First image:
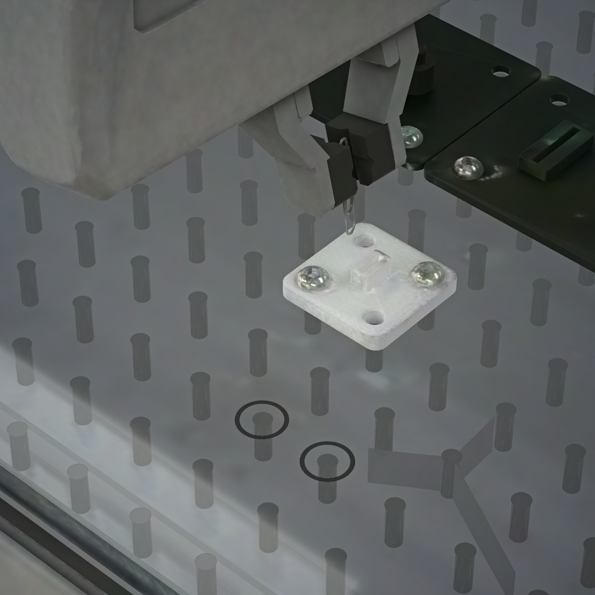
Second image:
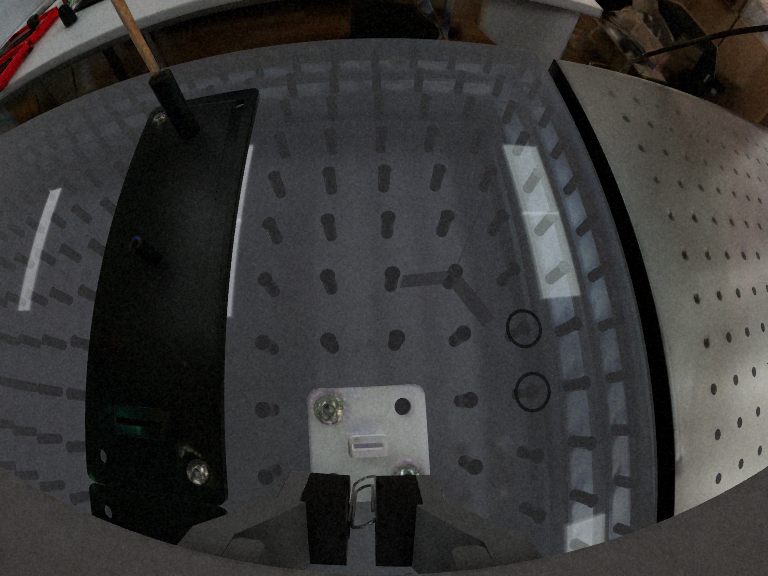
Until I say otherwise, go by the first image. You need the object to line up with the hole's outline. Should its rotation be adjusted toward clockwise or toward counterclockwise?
It should be adjusted toward clockwise.
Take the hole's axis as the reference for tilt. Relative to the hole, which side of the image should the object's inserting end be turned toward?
Left
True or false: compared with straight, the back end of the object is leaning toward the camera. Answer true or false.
false
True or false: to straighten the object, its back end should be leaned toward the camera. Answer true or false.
true
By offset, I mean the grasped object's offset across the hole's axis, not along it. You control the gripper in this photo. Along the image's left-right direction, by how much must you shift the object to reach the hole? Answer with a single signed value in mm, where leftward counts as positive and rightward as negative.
-6.1 mm
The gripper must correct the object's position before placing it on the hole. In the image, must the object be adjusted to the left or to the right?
To the right
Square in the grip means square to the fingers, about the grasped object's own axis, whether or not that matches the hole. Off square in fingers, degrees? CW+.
-25°
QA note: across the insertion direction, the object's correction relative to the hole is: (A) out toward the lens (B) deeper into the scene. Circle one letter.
A
